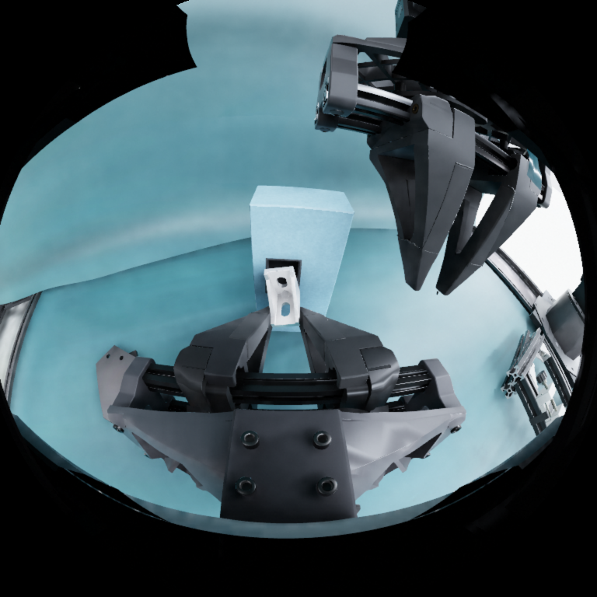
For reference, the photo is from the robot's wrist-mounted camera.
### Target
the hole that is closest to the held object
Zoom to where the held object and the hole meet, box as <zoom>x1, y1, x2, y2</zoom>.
<zoom>200, 230, 320, 350</zoom>
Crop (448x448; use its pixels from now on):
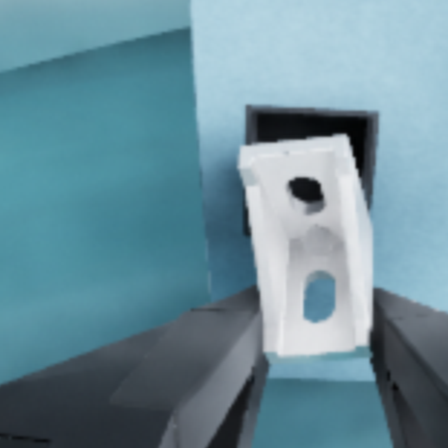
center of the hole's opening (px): (308, 178)
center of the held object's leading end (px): (308, 190)
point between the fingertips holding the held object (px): (321, 306)
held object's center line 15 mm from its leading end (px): (306, 259)
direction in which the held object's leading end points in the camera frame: [-0.02, -0.83, 0.56]
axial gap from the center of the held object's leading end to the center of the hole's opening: 5.9 mm
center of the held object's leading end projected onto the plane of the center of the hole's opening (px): (309, 168)
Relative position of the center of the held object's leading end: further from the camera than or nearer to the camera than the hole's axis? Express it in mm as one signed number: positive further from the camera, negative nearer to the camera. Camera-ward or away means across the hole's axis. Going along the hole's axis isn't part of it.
-2.6
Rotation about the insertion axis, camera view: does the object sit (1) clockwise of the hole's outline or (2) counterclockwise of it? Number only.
2
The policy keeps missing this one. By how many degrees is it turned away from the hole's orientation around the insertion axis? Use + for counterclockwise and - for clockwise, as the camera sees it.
13°
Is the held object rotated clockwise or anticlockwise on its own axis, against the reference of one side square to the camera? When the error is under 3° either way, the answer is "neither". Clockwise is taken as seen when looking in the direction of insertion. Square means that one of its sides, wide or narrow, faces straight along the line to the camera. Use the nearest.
anticlockwise
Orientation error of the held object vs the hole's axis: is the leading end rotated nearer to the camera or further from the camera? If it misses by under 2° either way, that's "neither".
nearer
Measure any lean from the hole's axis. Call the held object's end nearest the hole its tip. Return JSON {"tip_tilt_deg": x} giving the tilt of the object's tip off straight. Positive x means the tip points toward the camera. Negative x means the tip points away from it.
{"tip_tilt_deg": 8}
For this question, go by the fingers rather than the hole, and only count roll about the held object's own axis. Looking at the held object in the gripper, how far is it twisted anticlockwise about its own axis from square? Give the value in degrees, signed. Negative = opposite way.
11
